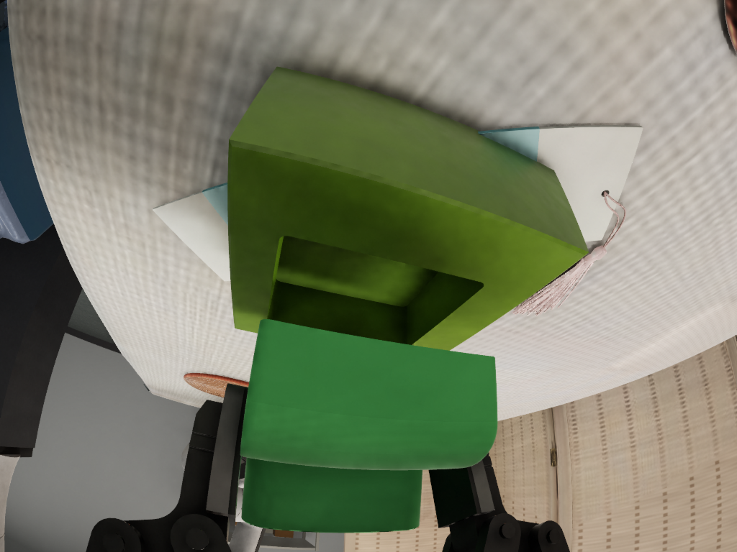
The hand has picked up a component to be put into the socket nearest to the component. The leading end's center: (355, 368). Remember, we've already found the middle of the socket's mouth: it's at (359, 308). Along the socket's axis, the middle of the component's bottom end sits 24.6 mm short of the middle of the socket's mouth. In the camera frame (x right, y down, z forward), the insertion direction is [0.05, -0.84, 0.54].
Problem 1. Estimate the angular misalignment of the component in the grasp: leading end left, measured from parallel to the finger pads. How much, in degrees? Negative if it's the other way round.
0
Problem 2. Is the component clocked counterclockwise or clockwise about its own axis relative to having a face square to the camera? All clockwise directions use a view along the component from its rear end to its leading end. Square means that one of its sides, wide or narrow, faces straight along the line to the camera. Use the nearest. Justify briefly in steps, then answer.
Across its leading end, its midline runs from (256, 350) to (440, 378)
Square to the camera, that would run from (259, 358) to (451, 373)
So it's rolled about 17° clockwise
So: clockwise
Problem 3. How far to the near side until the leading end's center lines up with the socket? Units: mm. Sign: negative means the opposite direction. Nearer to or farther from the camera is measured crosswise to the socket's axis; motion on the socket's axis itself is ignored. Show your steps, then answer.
Leading end at (355, 368), socket at (359, 308)
Gap along the axis ≈ 24.6 mm
Pushed straight in, it lands at (359, 301)
Its miss has a component of 7.1 px to the near side
Scale that way ≈ 1.28 px/mm
Offset = 7.1 / 1.28 = 5.5 mm
So: -5.5
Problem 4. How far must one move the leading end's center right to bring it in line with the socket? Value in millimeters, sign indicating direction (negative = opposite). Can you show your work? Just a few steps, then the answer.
Leading end at (355, 368), socket at (359, 308)
Gap along the axis ≈ 24.6 mm
Pushed straight in, it lands at (359, 301)
Its miss has a component of 0.6 px left
Scale that way ≈ 2.77 px/mm
Offset = 0.6 / 2.77 = 0.2 mm
So: 0.2
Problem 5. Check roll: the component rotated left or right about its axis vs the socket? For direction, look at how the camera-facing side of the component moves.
right
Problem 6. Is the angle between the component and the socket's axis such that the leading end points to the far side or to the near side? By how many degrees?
near side, 4°
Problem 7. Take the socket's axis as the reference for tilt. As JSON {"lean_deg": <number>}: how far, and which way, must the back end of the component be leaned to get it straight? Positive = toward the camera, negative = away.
{"lean_deg": 4}
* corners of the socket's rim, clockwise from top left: (280, 234), (487, 283), (405, 349), (266, 325)
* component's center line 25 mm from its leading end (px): (349, 445)
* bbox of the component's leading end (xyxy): [253, 317, 498, 391]
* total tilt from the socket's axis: 4°
